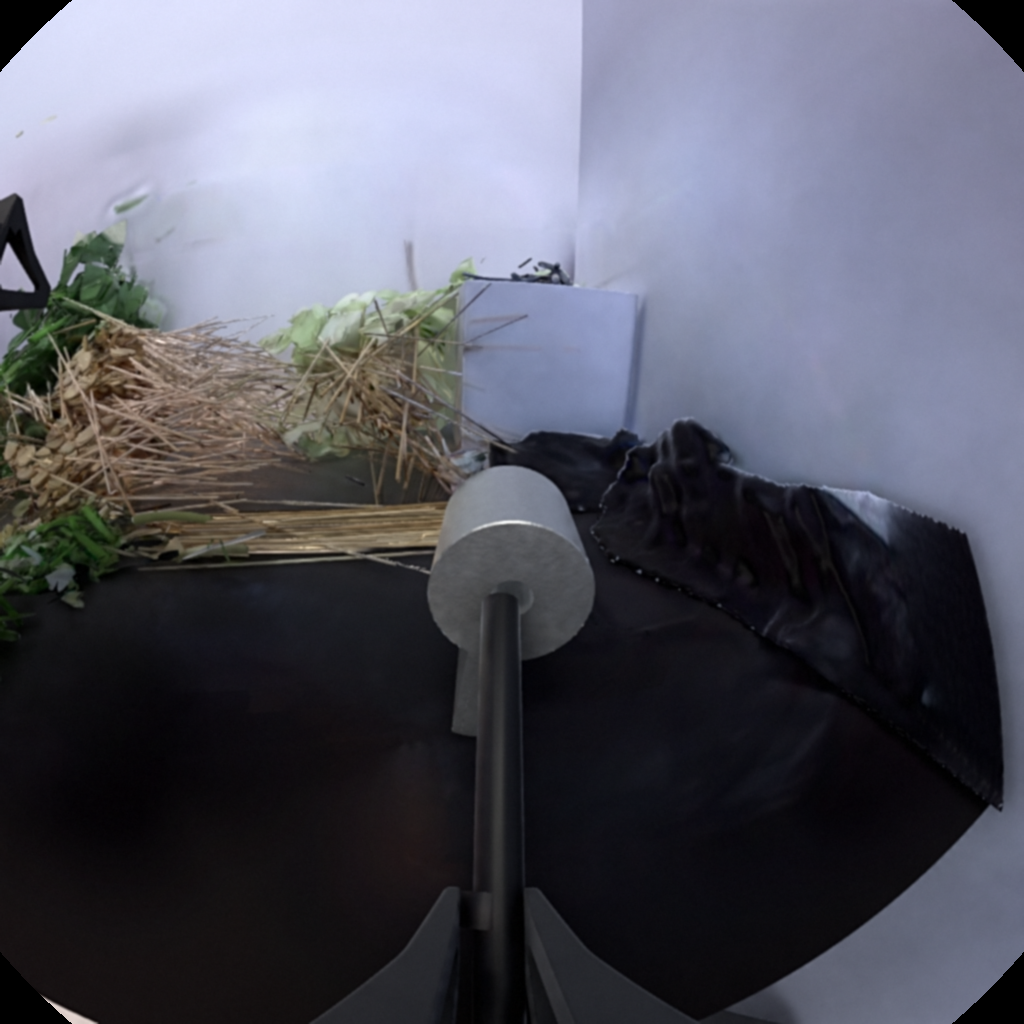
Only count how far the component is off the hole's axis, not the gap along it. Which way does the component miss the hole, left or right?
left
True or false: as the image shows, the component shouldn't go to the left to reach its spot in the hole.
True
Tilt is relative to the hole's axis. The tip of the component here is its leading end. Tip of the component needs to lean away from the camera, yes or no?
Yes
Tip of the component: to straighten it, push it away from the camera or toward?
Away
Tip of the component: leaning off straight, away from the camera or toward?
Toward
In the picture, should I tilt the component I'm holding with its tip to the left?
Yes
